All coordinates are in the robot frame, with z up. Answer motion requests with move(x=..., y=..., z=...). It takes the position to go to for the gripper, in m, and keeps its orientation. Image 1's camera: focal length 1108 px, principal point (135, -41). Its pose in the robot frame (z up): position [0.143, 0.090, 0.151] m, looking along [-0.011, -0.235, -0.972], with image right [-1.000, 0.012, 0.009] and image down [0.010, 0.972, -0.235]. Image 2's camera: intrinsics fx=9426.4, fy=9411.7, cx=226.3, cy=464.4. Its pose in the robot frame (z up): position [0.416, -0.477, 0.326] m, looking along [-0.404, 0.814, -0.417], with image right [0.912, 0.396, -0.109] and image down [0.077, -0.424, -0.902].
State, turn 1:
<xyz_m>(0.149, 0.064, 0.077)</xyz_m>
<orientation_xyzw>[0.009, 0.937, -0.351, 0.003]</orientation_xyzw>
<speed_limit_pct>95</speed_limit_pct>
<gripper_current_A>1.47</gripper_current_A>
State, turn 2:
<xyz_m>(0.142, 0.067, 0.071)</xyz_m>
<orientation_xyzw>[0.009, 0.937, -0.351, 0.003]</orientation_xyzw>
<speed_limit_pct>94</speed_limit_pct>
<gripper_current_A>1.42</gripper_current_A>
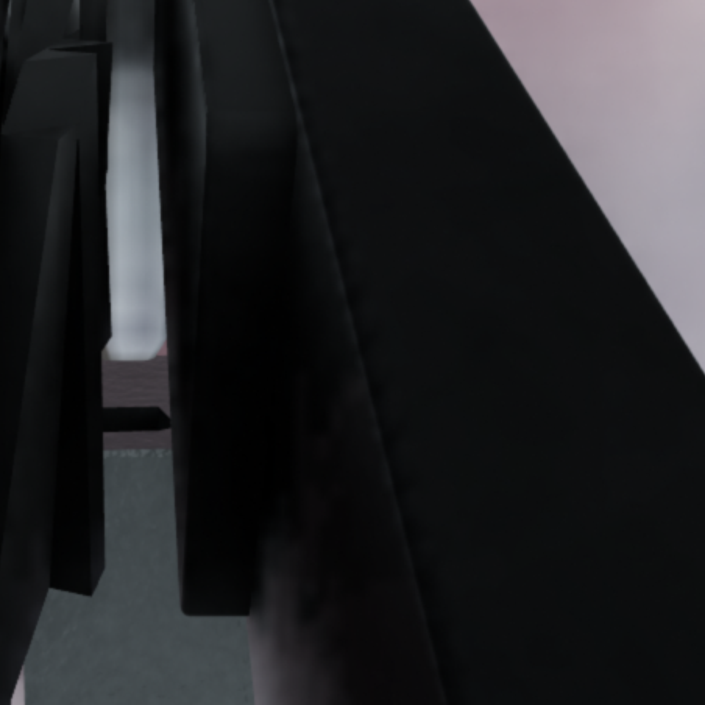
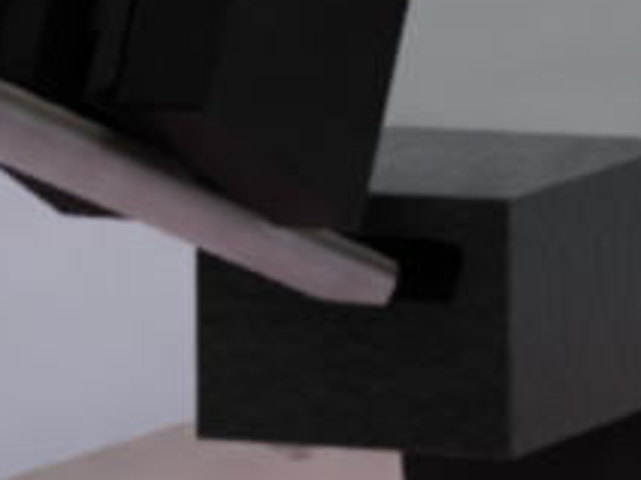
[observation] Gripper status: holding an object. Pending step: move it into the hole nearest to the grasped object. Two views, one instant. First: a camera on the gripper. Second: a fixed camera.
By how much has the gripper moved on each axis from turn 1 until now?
(-0.007, 0.003, -0.006)
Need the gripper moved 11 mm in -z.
move(x=0.142, y=0.067, z=0.060)
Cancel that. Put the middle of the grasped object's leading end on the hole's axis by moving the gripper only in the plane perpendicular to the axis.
move(x=0.143, y=0.067, z=0.071)
